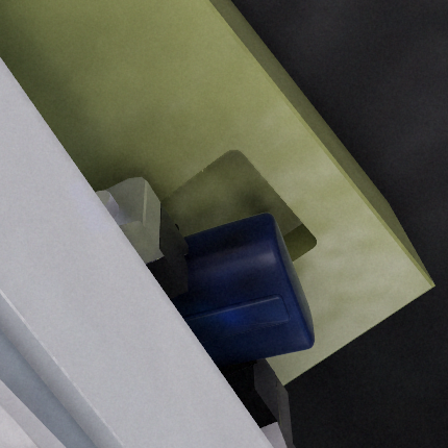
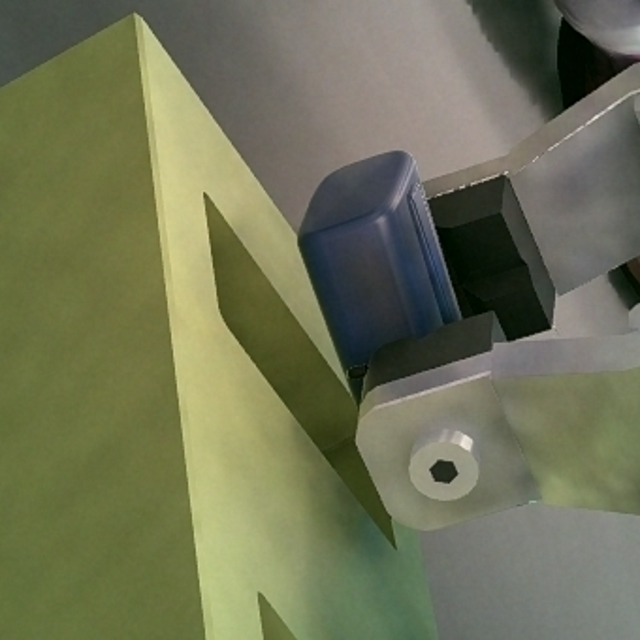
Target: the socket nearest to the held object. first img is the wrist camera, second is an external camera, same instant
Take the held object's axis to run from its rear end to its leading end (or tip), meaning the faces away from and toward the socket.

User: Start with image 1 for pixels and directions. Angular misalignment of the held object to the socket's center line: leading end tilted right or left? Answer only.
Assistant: Right
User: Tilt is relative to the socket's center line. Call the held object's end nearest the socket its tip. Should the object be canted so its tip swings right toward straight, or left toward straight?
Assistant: Left
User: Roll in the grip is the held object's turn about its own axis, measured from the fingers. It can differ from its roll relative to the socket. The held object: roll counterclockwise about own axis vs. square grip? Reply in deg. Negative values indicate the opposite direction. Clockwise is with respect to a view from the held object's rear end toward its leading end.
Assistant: -9
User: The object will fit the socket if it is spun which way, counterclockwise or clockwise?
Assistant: counterclockwise
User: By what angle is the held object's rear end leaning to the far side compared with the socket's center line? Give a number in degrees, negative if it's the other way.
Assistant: -5
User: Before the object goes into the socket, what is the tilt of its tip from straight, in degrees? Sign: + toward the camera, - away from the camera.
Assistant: -5°
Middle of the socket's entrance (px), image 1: [188, 260]
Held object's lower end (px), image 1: [193, 284]
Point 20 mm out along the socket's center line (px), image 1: [209, 328]
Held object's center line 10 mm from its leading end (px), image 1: [191, 317]
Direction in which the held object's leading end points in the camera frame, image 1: [0.03, -0.60, 0.80]
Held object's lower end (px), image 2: [350, 347]
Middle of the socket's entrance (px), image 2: [300, 373]
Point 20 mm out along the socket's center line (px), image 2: [443, 295]
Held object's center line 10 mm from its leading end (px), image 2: [429, 327]
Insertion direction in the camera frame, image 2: [-0.86, 0.47, 0.19]
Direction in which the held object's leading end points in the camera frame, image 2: [-0.94, 0.25, 0.24]
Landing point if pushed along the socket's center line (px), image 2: [301, 374]
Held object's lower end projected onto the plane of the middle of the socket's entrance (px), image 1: [186, 261]
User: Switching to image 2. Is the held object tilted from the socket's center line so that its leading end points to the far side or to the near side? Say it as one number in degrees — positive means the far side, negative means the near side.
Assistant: 3
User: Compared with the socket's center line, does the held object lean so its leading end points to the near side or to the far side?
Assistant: Far side
